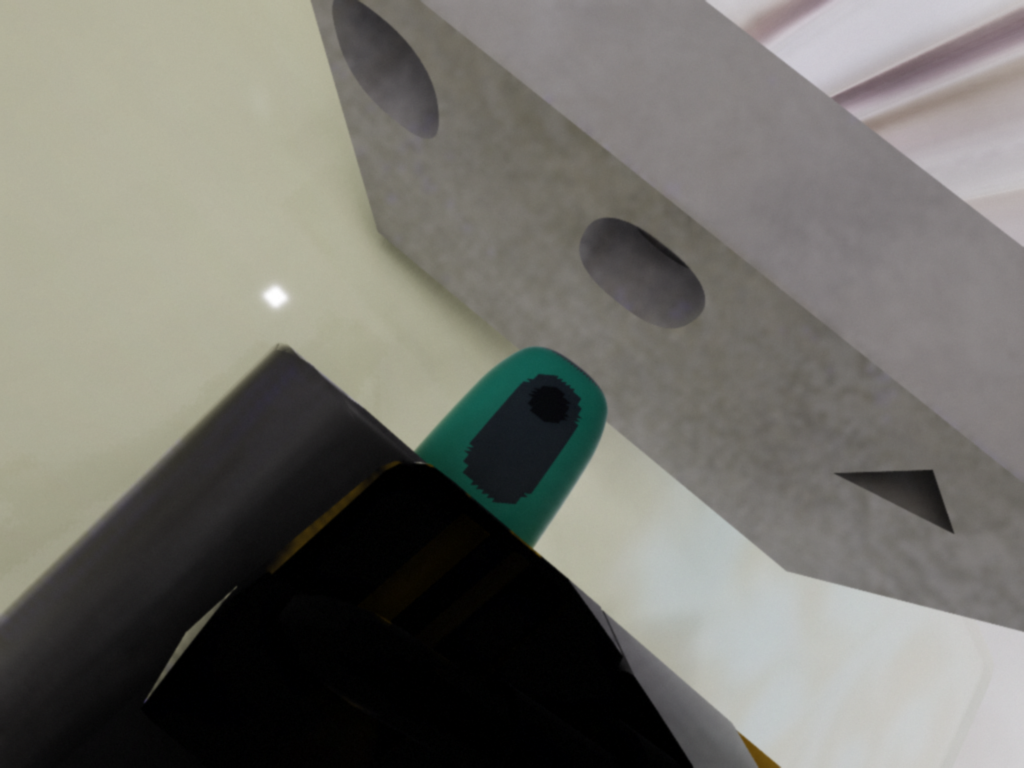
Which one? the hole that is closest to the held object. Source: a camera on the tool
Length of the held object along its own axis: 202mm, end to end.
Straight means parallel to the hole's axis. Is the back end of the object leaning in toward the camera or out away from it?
toward

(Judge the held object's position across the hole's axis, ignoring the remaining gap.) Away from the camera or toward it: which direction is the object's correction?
Toward the camera.

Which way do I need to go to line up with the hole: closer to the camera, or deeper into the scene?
Closer to the camera.

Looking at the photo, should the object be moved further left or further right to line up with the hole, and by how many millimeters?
Further left, 2.0 mm

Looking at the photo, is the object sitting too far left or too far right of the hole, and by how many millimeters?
Too far right, 2.0 mm
